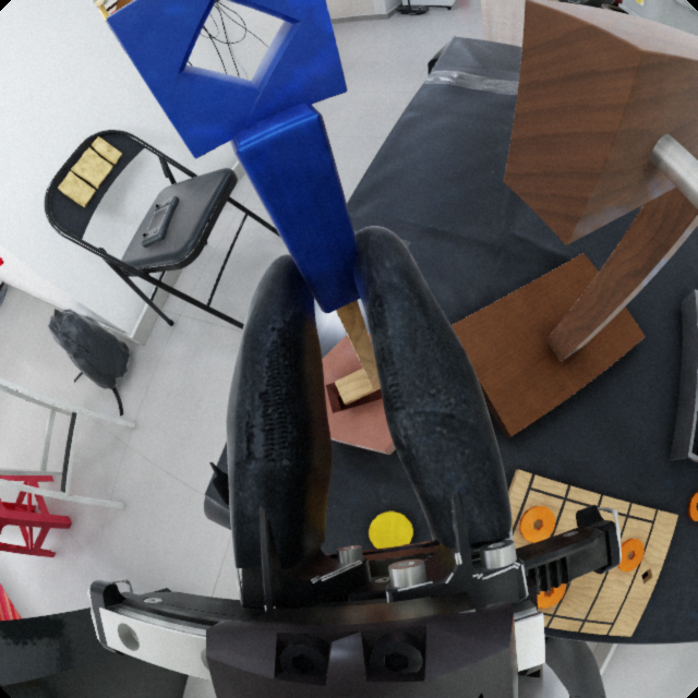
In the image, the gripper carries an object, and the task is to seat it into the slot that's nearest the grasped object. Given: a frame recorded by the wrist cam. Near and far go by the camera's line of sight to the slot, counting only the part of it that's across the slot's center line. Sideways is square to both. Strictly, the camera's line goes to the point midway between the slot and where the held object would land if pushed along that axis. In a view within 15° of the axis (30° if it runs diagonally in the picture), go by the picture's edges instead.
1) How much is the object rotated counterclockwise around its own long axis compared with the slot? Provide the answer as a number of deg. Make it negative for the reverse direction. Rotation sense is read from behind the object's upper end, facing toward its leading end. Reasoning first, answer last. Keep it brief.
Across its leading end, its midline runs from (340, 394) to (407, 362)
Matched to the slot, that would run from (339, 389) to (409, 367)
So it's rolled about 9° counterclockwise
So: 9
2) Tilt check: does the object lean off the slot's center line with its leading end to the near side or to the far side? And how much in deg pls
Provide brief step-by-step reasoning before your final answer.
If it were straight, the object would be seen about 17° from end-on
It's seen about 16° from end-on
Its upper end leans 17 - 16 = 1° to the near side, so its leading end points to the far side
So: 1° to the far side
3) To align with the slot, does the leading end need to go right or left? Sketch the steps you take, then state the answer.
Leading end at (374, 378), slot at (366, 387)
Gap along the axis ≈ 7.3 mm
Pushed straight in, it lands at (375, 381)
Its miss has a component of 11.2 px right
Scale that way ≈ 1.63 px/mm
Offset = 11.2 / 1.63 = 6.9 mm
So: Left
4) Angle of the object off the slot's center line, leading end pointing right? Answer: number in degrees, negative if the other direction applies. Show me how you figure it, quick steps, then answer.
Leading end at (374, 378)
50 mm back along its center line: (362, 349)
If it were straight, that would be at (360, 348)
The difference has a component of 1.4 px right
At about 2.21 px/mm, that's 1.4 / 2.21 = 0.6 mm
Its upper end leans asin(0.6 / 50) = 1° that way, so its leading end points left
So: -1
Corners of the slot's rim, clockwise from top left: (325, 385), (399, 361), (408, 390), (332, 413)
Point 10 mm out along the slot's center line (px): (363, 383)
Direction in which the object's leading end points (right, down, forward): [0.17, 0.34, 0.92]
